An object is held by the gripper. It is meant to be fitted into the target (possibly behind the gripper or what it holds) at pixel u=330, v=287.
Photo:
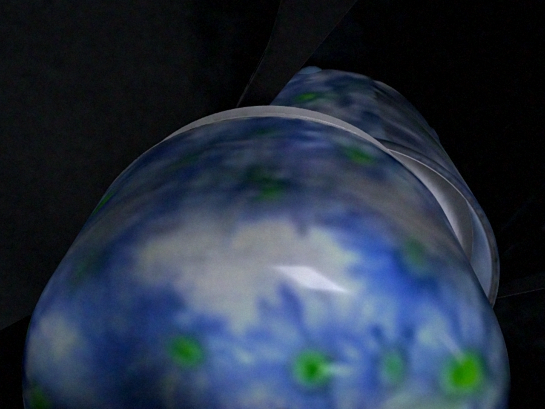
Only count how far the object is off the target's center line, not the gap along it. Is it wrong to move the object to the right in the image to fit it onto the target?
No
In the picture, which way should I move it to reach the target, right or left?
right
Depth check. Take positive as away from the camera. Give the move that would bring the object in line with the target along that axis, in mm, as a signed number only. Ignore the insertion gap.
+11.6
